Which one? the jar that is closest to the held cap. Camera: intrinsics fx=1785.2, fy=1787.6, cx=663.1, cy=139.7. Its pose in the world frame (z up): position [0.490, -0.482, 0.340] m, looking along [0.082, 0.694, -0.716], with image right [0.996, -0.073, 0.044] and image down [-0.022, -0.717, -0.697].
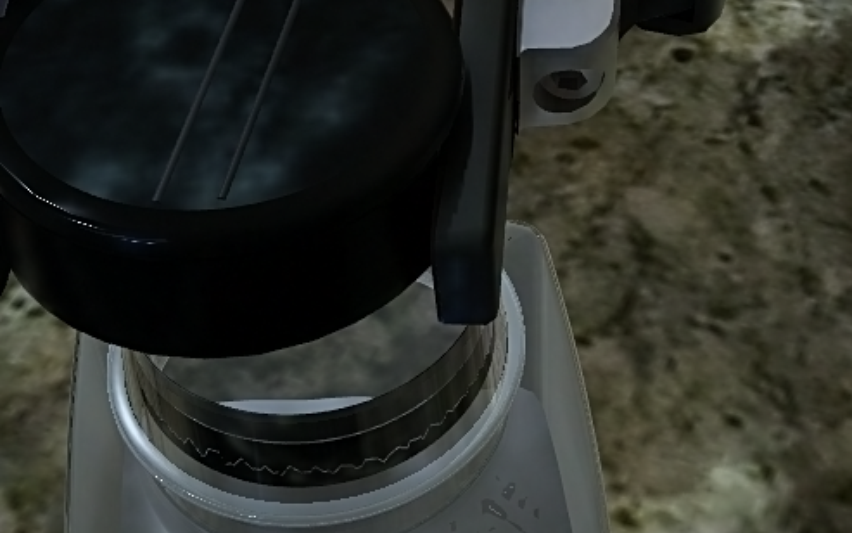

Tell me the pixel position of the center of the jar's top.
x=307, y=267
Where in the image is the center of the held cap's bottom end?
x=237, y=183
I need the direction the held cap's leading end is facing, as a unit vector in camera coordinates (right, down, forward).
[-0.05, 0.72, 0.69]
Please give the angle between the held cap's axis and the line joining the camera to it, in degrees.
46
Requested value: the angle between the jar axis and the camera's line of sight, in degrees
41
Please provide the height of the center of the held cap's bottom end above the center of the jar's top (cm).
2.00
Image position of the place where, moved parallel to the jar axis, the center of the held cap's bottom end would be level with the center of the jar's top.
x=257, y=290
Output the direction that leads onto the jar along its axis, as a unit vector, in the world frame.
[0.00, 0.00, -1.00]
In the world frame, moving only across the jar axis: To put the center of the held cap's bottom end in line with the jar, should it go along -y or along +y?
+y
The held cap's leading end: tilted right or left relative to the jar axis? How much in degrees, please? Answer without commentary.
1° left
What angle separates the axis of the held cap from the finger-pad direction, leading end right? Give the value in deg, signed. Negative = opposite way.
0
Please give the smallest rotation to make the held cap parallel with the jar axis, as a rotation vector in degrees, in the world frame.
[2, 0, 0]
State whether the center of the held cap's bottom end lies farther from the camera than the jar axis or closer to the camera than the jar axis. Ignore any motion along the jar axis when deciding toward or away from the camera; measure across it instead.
Closer
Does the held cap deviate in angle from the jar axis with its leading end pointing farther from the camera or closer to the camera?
Closer
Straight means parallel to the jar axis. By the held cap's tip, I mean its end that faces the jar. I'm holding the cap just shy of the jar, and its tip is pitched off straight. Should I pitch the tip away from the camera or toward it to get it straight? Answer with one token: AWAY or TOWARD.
AWAY
